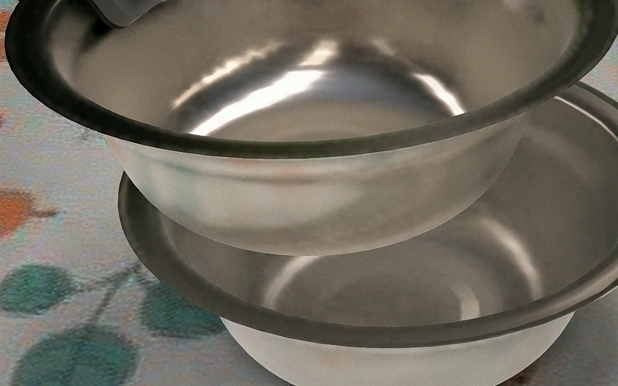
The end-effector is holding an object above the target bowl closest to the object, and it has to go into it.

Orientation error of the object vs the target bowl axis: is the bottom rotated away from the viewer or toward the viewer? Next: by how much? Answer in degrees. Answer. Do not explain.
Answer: 0°
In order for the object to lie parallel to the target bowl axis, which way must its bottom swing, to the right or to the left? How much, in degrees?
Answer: 0°
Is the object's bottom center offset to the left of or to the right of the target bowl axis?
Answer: left
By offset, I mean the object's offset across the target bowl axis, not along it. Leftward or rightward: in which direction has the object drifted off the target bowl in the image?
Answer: Leftward
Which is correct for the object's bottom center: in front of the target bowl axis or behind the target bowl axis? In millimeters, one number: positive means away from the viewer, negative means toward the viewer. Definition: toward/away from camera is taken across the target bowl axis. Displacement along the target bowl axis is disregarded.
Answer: -4.0
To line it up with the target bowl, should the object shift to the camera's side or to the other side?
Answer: the other side
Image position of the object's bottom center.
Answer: (319, 171)
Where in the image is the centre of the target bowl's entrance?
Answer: (392, 170)
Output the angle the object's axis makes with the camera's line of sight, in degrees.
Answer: 58°
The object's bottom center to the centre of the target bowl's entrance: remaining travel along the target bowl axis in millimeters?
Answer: 3.0 mm
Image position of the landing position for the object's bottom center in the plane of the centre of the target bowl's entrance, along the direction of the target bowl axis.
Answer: (320, 182)
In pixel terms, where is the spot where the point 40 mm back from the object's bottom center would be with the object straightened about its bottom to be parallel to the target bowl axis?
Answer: (310, 19)
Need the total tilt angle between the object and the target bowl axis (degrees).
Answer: 0°
